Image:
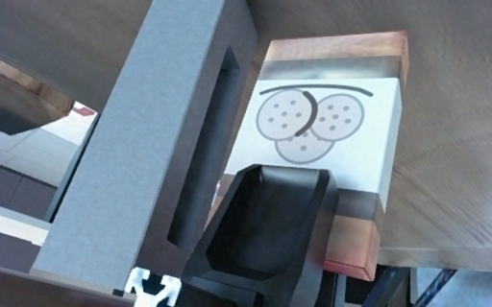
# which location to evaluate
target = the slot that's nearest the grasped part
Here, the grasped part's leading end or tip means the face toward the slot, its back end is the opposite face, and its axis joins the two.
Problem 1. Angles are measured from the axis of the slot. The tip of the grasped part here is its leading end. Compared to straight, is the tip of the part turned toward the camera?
No

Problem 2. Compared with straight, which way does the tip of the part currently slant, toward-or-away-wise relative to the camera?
Away from the camera

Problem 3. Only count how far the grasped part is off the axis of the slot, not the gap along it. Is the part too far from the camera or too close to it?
Too far from the camera, by 2 mm.

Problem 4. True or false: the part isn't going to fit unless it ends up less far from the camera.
True

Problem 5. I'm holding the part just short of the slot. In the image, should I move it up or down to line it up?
down

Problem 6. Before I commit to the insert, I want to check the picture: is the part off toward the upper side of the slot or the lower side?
It's off toward the upper side in the picture.
